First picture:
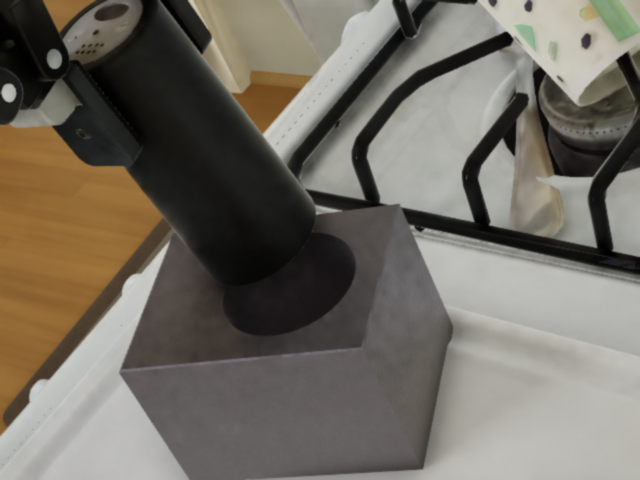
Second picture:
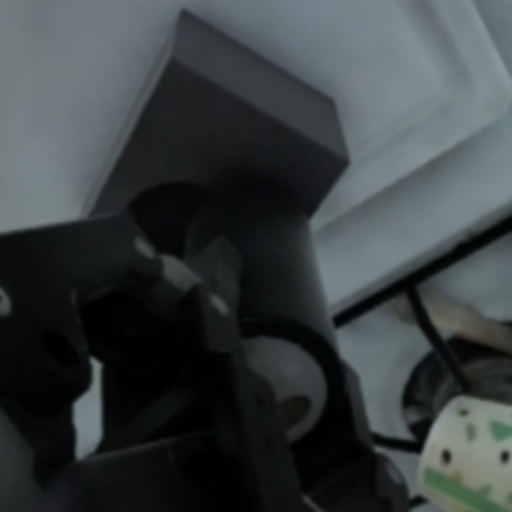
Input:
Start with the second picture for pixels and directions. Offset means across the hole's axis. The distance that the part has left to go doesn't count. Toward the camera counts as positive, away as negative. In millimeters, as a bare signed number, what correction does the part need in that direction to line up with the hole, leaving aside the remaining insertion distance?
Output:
-3.0

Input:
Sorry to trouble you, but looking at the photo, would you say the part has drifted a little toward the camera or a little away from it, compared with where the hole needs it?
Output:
toward

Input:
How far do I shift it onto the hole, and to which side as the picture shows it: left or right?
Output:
22.0 mm to the left

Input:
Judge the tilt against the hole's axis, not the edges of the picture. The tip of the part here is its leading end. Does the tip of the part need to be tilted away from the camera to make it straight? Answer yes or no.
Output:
no
